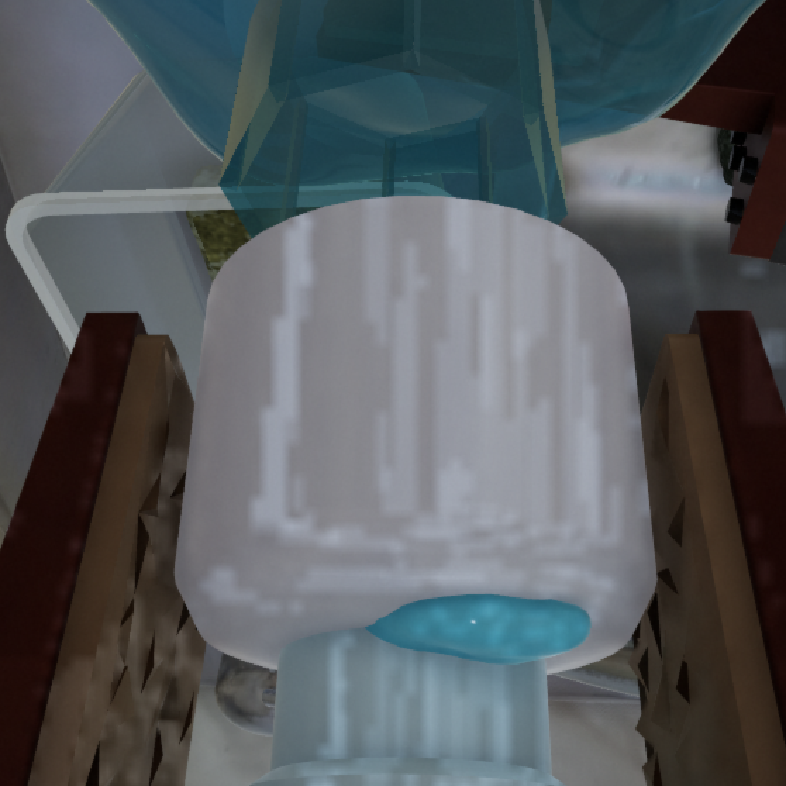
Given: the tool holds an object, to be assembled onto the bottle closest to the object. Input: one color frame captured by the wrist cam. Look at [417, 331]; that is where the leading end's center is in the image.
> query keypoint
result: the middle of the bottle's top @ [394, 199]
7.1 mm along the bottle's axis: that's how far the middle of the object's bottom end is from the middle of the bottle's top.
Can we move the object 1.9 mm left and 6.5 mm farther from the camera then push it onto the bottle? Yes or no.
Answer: No. That move goes the wrong way. Swing the object's tail end 7 degrees closer to the camera, pivoting on its leading end. Move the object 1.9 mm left and 6.5 mm closer to the camera. Then guide it straight on.

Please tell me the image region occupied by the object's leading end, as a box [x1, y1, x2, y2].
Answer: [207, 195, 627, 423]

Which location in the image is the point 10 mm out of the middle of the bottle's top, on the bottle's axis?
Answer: [390, 303]

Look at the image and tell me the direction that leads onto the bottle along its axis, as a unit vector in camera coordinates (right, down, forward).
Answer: [0.02, -0.81, 0.58]

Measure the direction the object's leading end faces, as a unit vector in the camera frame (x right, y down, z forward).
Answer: [0.01, -0.88, 0.48]

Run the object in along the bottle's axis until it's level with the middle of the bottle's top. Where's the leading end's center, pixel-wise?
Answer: [418, 260]
